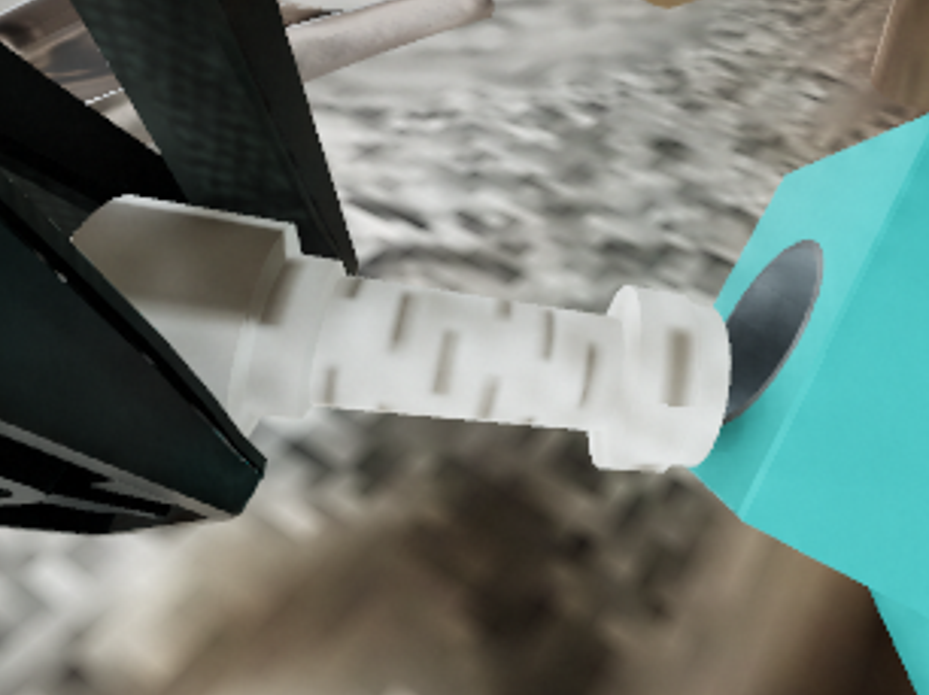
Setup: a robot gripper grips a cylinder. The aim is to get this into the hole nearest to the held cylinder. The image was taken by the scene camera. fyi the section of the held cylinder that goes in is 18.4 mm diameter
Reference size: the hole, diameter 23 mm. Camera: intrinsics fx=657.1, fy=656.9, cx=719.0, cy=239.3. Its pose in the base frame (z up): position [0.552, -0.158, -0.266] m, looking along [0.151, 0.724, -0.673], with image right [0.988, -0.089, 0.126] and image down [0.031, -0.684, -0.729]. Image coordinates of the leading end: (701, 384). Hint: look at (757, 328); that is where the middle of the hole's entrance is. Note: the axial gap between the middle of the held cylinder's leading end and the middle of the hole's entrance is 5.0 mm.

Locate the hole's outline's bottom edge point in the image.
(709, 412)

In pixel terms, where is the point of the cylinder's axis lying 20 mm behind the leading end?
(513, 361)

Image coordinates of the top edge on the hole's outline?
(803, 247)

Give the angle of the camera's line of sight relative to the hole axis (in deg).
70

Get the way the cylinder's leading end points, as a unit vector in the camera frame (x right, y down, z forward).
[0.91, 0.19, 0.37]

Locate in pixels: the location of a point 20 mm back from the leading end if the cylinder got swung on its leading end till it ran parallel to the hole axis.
(538, 292)

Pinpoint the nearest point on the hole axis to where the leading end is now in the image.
(724, 308)

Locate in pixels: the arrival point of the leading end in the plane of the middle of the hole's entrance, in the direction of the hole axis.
(738, 405)

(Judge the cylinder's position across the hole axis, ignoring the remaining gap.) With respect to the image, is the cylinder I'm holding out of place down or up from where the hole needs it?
down

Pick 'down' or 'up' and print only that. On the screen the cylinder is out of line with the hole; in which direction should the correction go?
up

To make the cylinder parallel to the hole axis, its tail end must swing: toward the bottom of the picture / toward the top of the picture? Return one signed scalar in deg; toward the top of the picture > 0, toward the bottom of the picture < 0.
20

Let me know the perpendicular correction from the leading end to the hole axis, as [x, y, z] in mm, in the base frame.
[3.5, 10.6, 0.5]

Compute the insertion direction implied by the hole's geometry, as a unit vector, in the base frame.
[0.86, -0.27, -0.43]

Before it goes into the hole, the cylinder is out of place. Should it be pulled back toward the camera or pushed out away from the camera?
Pushed out

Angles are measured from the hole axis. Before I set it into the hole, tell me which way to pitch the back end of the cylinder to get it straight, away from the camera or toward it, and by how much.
Away from the camera by 7°

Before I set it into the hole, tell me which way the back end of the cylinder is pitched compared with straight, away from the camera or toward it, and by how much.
Toward the camera by 7°
